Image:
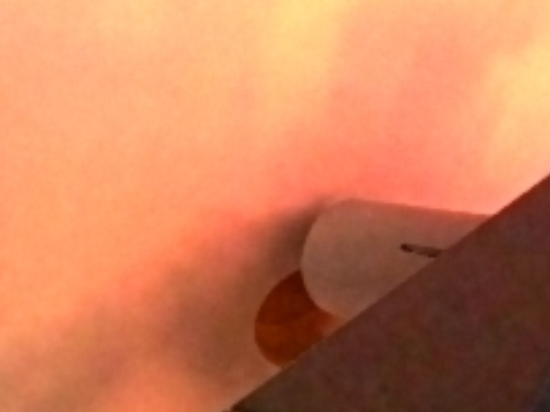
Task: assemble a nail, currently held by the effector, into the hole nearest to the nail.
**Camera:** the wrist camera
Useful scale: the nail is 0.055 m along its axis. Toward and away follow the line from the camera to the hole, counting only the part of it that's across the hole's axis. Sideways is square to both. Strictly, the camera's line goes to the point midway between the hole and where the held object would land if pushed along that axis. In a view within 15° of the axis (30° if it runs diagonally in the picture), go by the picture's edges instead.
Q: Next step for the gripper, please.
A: Tilt the nail's tail end 23 degrees left and 5 degrees to the far side, pivoting on its leading end. Shift the nail 0.78 cm left and 1.30 cm to the far side. Then guide it straight in.
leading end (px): [347, 256]
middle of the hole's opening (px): [313, 317]
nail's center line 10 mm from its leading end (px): [401, 267]
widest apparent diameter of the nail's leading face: 119 px
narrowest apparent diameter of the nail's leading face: 90 px
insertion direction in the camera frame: [-0.50, -0.33, 0.80]
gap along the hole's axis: 1.11 cm
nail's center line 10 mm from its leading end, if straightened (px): [379, 297]
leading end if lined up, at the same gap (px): [343, 362]
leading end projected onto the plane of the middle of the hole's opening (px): [316, 215]
